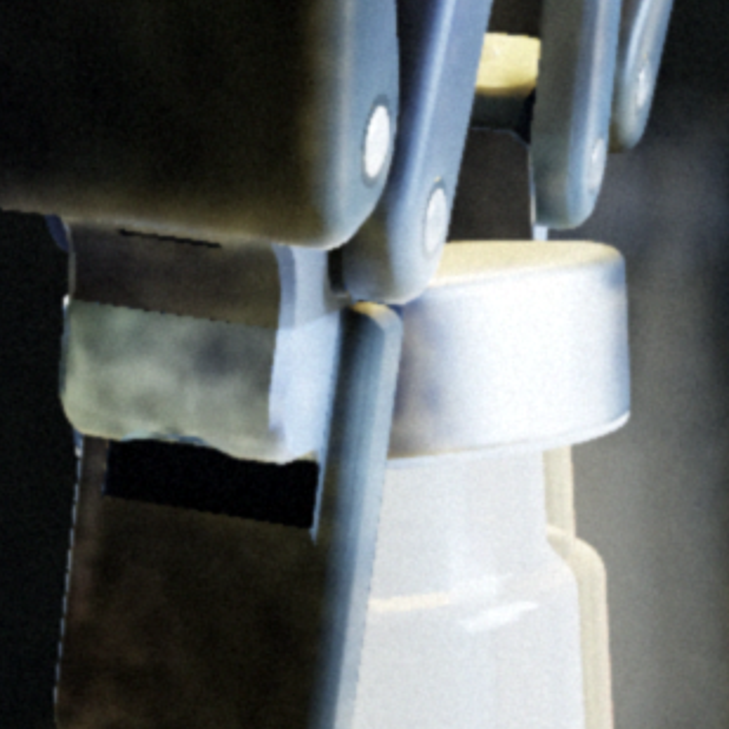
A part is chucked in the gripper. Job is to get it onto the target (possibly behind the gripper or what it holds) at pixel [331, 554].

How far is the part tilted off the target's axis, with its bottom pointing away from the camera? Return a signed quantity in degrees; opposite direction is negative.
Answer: 0

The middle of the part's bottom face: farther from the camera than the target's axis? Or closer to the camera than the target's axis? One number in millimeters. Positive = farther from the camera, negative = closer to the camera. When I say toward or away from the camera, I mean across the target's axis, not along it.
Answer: -1.2

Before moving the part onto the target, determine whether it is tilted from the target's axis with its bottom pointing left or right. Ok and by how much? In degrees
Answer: 0 deg

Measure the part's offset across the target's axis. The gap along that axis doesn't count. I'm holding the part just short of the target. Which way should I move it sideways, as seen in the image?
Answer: Left.

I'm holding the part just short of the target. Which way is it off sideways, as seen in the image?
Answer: Right.
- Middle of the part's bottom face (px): (346, 433)
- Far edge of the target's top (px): (329, 513)
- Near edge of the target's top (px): (333, 604)
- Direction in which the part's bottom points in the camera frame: [0.09, 0.98, 0.17]
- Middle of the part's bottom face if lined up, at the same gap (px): (322, 433)
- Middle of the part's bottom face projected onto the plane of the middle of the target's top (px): (354, 555)
